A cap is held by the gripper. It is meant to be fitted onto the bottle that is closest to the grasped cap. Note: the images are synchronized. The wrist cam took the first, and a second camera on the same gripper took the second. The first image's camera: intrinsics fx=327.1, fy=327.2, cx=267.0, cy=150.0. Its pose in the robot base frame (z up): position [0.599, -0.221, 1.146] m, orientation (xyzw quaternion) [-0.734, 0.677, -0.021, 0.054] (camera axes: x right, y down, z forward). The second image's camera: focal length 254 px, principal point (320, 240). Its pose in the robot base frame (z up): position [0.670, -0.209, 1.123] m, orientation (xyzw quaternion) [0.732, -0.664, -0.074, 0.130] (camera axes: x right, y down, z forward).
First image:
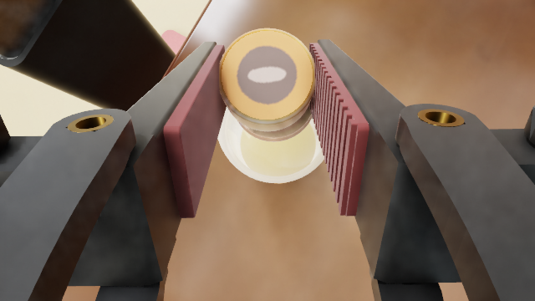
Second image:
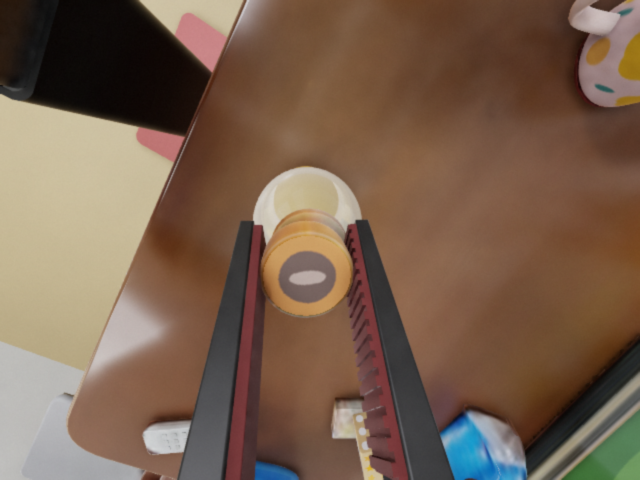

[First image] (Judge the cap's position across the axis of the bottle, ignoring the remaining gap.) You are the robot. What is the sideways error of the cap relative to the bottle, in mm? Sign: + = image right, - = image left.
-1.9 mm

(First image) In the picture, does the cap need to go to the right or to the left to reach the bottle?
It needs to go to the right.
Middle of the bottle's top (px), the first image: (273, 96)
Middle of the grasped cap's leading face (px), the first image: (267, 87)
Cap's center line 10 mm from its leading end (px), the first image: (267, 78)
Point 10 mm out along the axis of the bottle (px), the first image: (272, 89)
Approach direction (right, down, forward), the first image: [0.04, 0.11, 0.99]
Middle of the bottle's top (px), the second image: (309, 250)
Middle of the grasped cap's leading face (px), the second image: (305, 262)
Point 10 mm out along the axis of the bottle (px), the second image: (310, 259)
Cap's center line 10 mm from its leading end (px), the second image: (307, 273)
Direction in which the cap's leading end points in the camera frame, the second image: [-0.09, -0.30, 0.95]
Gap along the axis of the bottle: 1.29 cm
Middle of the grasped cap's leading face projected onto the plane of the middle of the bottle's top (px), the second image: (305, 250)
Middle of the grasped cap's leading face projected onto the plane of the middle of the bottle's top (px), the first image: (268, 96)
